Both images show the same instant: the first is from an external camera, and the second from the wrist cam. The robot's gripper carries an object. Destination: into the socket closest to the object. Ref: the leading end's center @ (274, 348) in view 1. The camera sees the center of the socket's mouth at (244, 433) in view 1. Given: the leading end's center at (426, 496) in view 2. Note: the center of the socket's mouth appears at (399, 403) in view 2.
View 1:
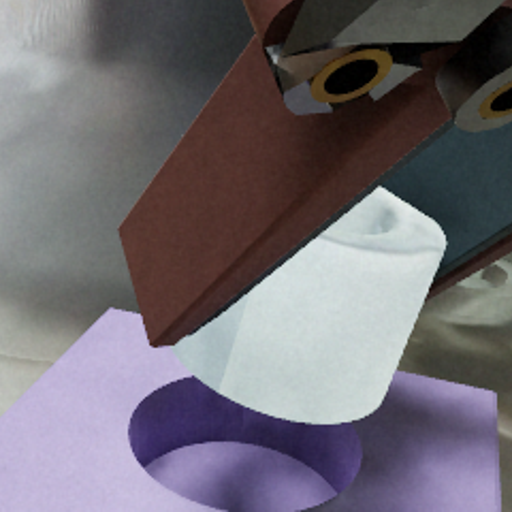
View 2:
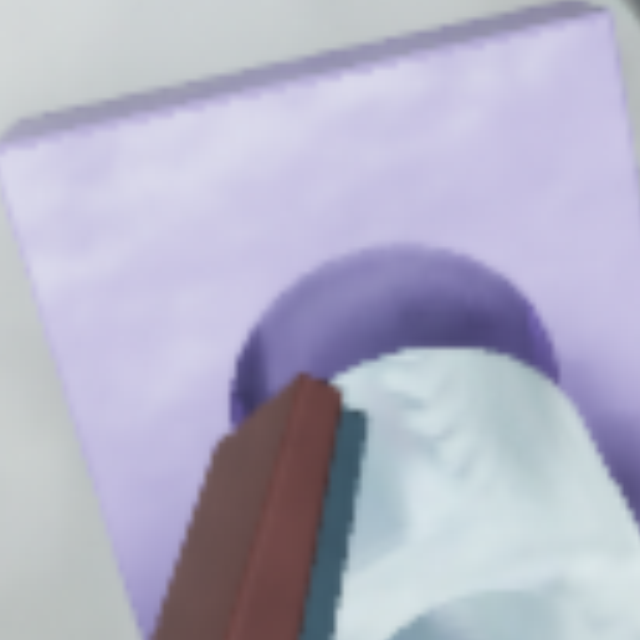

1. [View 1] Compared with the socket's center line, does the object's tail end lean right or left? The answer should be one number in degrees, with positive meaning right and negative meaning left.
11
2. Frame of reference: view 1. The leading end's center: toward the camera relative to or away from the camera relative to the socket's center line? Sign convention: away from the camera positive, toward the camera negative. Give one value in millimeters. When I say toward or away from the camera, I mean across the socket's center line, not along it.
-0.5
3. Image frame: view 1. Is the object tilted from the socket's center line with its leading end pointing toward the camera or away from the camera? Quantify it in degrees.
Away, 1°
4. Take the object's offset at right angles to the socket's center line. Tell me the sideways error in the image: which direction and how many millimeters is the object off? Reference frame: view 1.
Right, 3.7 mm
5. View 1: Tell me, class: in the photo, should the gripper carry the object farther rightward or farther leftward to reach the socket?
It should carry it farther leftward.
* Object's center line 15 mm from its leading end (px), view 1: (301, 270)
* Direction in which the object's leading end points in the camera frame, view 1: [-0.24, 0.90, 0.37]
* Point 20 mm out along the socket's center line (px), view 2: (419, 477)
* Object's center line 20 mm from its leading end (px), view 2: (464, 627)
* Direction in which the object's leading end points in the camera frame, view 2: [-0.23, -0.41, 0.88]
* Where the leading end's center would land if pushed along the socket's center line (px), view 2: (407, 430)
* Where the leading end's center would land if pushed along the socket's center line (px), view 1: (265, 438)
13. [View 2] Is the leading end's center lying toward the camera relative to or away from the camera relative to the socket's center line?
Away
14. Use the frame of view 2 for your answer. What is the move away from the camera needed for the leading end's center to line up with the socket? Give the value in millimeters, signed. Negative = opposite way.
-3.7
